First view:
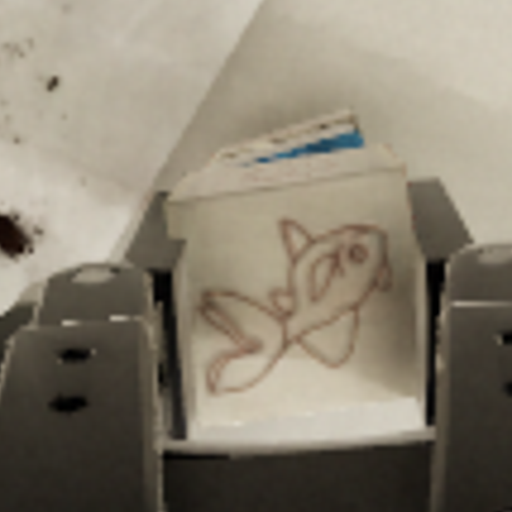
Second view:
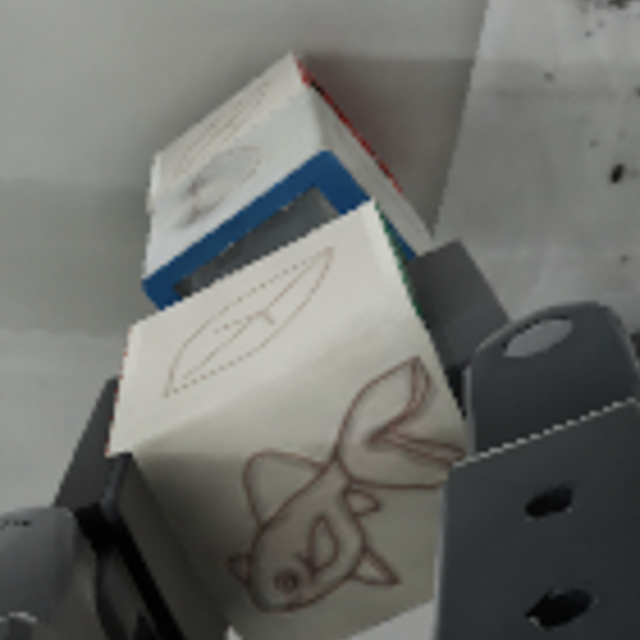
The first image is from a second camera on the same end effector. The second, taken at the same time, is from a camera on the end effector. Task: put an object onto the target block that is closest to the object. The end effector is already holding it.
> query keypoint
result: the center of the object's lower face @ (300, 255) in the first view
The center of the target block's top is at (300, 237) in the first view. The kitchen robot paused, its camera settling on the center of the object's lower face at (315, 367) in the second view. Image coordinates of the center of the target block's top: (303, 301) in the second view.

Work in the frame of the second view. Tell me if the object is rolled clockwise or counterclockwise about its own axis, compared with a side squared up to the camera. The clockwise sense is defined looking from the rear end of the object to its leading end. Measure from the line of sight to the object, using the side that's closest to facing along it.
counterclockwise
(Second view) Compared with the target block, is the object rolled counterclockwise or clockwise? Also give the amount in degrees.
clockwise, 8 degrees
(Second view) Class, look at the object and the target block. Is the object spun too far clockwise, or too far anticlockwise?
clockwise
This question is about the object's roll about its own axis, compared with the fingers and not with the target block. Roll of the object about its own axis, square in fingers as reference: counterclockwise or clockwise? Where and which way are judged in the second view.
counterclockwise
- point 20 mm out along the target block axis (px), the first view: (300, 259)
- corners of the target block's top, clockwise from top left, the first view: (188, 180), (361, 126), (410, 293), (240, 343)
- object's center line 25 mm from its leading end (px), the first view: (301, 293)
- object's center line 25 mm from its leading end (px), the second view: (332, 483)
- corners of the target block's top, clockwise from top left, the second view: (135, 284), (329, 144), (465, 313), (278, 442)
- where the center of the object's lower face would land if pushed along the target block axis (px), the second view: (304, 302)
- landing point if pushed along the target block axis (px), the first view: (300, 236)
